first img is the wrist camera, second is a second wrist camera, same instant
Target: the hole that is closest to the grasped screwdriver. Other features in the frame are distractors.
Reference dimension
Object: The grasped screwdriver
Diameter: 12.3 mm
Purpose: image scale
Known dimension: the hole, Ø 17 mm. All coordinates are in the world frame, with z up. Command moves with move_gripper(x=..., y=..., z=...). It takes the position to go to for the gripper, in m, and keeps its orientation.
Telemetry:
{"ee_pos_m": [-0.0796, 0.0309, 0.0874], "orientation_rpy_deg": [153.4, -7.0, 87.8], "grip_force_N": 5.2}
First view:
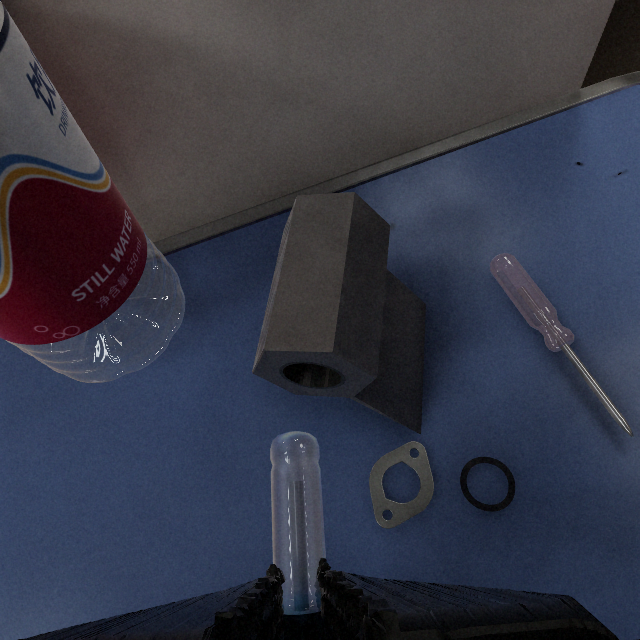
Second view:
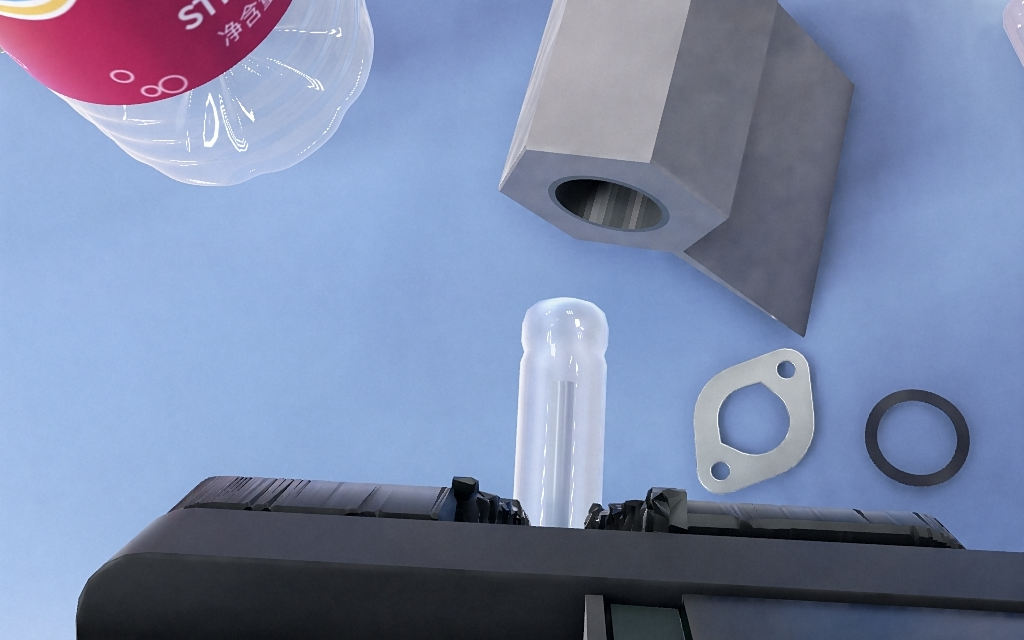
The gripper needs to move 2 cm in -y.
move_gripper(x=-0.0796, y=0.0109, z=0.0874)
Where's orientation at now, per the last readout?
[153.4, -7.0, 87.8]
